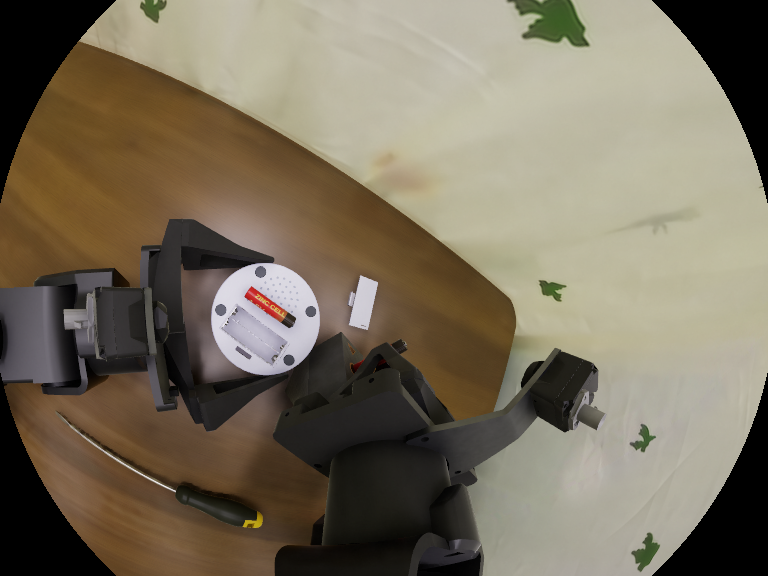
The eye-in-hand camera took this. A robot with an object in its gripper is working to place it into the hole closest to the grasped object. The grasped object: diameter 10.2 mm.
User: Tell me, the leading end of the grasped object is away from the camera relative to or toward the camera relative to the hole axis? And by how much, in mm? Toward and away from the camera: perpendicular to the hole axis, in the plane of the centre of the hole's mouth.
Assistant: Can't tell exactly from this view: somewhere between 2 mm toward and 8 mm away. A closer look or another angle would help.
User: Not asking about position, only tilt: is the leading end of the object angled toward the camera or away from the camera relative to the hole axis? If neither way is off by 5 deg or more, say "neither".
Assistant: neither
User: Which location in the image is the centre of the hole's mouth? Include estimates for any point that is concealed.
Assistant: [355, 371]
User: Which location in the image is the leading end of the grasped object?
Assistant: [356, 370]
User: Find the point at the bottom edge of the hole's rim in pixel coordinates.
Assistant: [358, 377]
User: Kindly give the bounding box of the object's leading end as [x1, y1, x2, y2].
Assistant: [352, 364, 360, 376]
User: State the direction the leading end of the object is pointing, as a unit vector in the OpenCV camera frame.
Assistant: [-0.85, 0.52, 0.09]
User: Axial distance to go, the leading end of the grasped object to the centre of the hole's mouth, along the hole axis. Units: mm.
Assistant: 0 mm
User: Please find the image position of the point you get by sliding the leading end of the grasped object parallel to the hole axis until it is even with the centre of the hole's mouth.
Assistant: [356, 370]
